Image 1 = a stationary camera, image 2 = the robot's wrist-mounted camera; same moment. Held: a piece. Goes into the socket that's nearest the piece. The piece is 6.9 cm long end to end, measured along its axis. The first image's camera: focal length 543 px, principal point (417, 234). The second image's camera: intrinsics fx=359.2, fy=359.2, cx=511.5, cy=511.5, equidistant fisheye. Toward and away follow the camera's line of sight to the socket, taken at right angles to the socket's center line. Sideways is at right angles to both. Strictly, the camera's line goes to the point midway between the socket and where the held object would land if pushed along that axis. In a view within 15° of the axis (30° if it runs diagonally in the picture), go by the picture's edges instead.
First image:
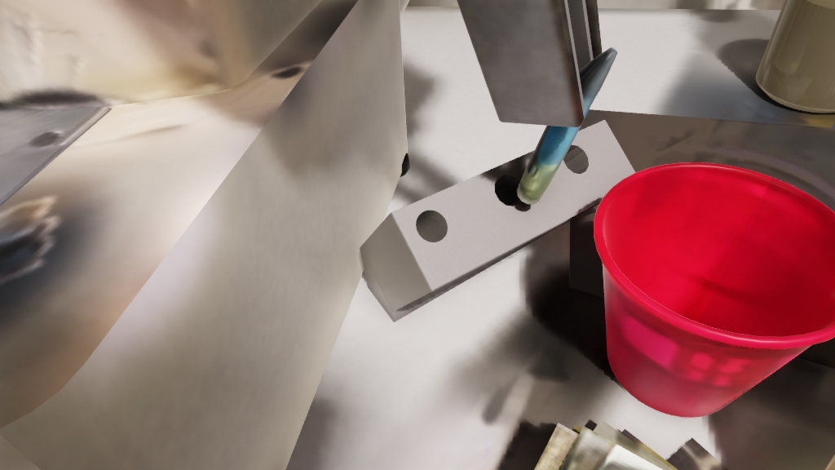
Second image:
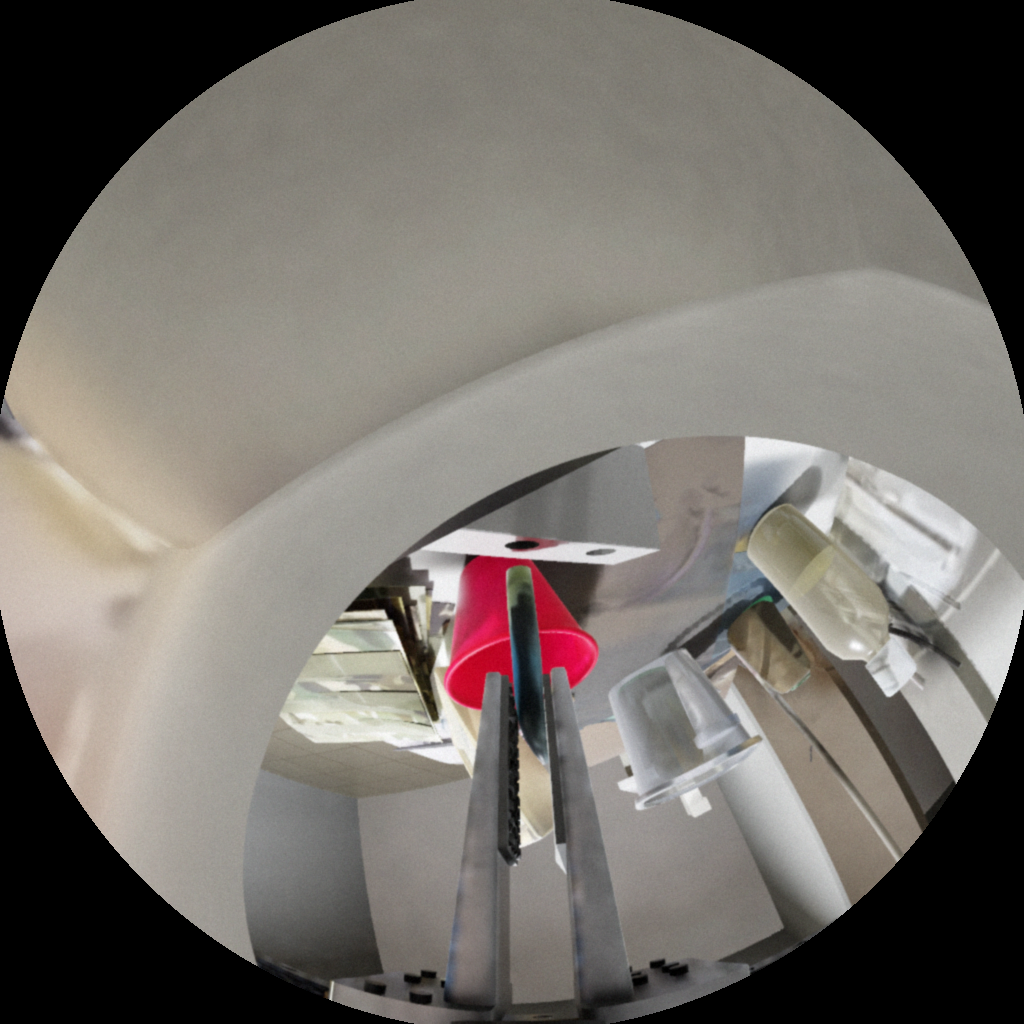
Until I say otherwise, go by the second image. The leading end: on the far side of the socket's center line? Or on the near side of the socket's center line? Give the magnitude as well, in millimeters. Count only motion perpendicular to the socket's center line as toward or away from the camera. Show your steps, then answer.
The second image: leading end at (518, 571), socket at (522, 545)
The first image: leading end at (528, 193), socket at (509, 190)
Let g be the gap along the axis, d the offset away from the second image's camera, and s the offset to the right in the second image
s ≈ -1.6 mm
In the second image it looks 9.6 mm out along the axis: 0.97 g + 0.24 d = 9.6
In the first image it looks 5.4 mm across the axis (down is positive): 0.95 d - 0.31 s = 5.4
Solving: g = 8.6 mm, d = 5.2 mm
Answer: 5.2 mm to the far side
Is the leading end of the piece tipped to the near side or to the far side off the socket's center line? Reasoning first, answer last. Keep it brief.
If it were straight, the piece would be seen about 80° from end-on
It's seen about 63° from end-on
Its rear end leans 80 - 63 = 17° to the near side, so its leading end points to the far side
Answer: Far side
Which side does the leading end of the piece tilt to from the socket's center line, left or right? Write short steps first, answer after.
Leading end at (518, 571)
50 mm back along its center line: (531, 707)
If it were straight, that would be at (522, 706)
The difference has a component of 8.7 px right
At about 2.97 px/mm, that's 8.7 / 2.97 = 2.9 mm
Its rear end leans asin(2.9 / 50) = 3° that way, so its leading end points left
Answer: Left
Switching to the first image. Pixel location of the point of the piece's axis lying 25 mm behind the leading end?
(549, 153)
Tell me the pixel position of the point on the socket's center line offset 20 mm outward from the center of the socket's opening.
(535, 171)
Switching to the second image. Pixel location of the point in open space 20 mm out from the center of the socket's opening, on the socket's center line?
(523, 600)
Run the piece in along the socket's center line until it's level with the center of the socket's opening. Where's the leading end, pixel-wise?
(517, 548)
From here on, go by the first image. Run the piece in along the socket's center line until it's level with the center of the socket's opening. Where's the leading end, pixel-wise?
(517, 201)
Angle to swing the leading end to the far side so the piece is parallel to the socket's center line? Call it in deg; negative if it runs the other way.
-2
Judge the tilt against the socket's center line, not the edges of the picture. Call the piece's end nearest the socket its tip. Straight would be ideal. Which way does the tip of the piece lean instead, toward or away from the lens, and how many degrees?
Away from the lens, 2°
